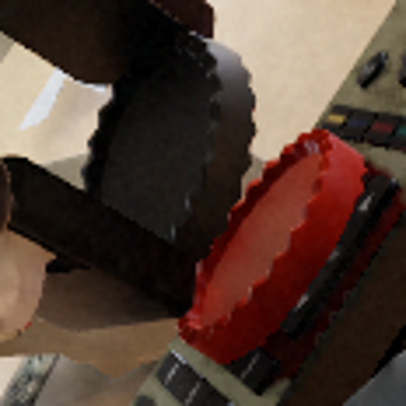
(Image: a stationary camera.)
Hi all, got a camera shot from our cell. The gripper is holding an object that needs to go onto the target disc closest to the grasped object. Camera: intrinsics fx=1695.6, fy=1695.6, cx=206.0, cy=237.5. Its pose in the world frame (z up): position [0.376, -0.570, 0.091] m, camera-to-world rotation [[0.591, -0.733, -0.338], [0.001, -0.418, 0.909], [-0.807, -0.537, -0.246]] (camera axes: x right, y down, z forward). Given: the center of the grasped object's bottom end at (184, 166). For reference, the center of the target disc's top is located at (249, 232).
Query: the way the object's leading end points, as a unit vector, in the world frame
[0.12, 0.36, -0.93]

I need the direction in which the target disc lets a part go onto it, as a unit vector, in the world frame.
[0.00, 0.00, -1.00]

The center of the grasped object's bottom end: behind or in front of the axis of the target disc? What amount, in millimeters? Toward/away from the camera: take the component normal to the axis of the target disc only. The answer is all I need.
Behind, 3 mm

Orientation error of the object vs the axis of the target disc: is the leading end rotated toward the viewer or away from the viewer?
Away

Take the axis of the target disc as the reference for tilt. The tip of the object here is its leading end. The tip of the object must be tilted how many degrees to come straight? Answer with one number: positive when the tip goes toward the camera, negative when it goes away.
+18°

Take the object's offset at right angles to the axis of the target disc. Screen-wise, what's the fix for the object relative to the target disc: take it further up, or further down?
Take it further down on the screen.

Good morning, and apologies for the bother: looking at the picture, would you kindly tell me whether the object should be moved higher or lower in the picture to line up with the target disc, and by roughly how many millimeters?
Lower, by 2 mm

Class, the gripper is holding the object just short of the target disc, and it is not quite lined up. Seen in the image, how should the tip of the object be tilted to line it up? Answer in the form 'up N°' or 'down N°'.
down 13°

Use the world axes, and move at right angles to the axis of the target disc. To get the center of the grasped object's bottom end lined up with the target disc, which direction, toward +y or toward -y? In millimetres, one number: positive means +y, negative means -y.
-3

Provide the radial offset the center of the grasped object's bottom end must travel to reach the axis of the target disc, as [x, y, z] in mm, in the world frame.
[-1.3, -3.4, 0.0]
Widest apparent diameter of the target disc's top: 254 px
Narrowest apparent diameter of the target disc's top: 67 px
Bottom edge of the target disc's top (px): (178, 338)
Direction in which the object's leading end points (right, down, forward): [0.82, 0.26, 0.51]
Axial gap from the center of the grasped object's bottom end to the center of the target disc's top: 11 mm
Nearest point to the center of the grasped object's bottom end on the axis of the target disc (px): (178, 184)
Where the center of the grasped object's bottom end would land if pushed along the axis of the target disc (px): (255, 214)
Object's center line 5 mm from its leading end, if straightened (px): (152, 145)
